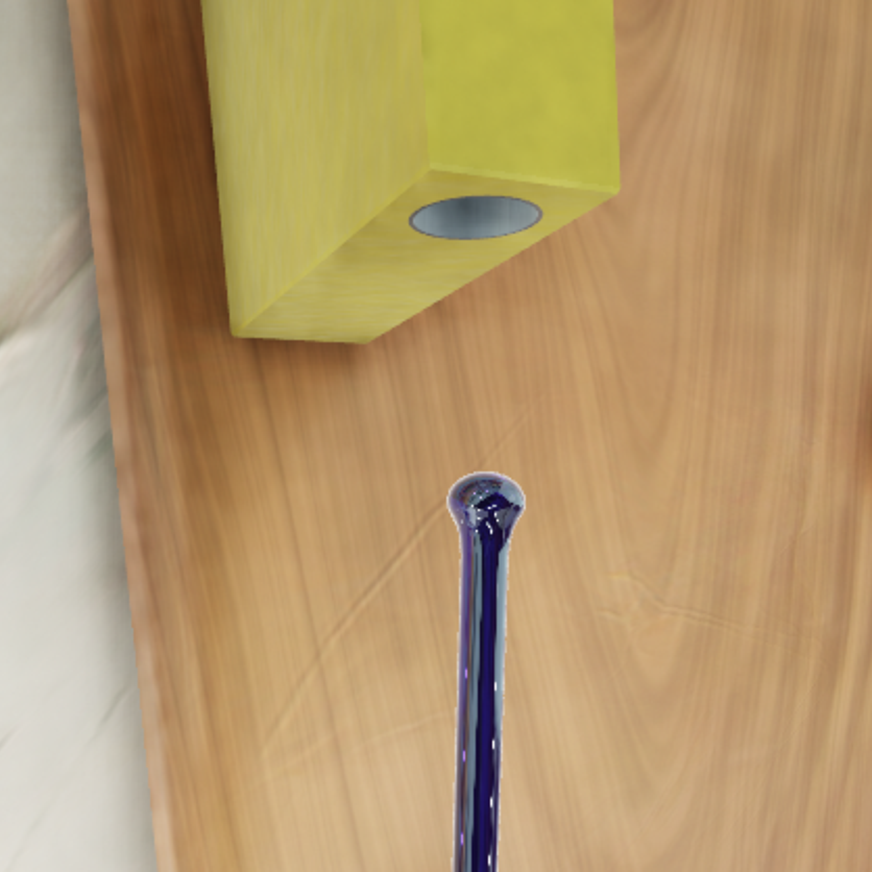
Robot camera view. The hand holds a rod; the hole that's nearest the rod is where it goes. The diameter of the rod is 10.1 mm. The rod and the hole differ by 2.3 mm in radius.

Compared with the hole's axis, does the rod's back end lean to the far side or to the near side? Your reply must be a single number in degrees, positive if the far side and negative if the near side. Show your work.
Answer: If it were straight, the rod would be seen about 84° from end-on
It's seen about 84° from end-on
Its back end leans 84 - 84 = 0°
Final answer: 0
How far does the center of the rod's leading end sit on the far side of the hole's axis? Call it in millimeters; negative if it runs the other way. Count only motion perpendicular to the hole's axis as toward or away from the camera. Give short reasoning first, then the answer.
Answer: Leading end at [487, 472], hole at [475, 218]
Gap along the axis ≈ 28.3 mm
Pushed straight in, it lands at [473, 240]
Its miss has a component of 22.0 px to the far side
Scale that way ≈ 2.57 px/mm
Offset = 22.0 / 2.57 = 8.6 mm
Final answer: 8.6
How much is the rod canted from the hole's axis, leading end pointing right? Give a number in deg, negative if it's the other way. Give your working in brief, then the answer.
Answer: Leading end at [487, 472]
30 mm back along its center line: [480, 703]
If it were straight, that would be at [500, 702]
The difference has a component of 20.6 px left
At about 7.51 px/mm, that's 20.6 / 7.51 = 2.7 mm
Its back end leans asin(2.7 / 30) = 5° that way, so its leading end points right
Final answer: 5
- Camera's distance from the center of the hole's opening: 15.0 cm
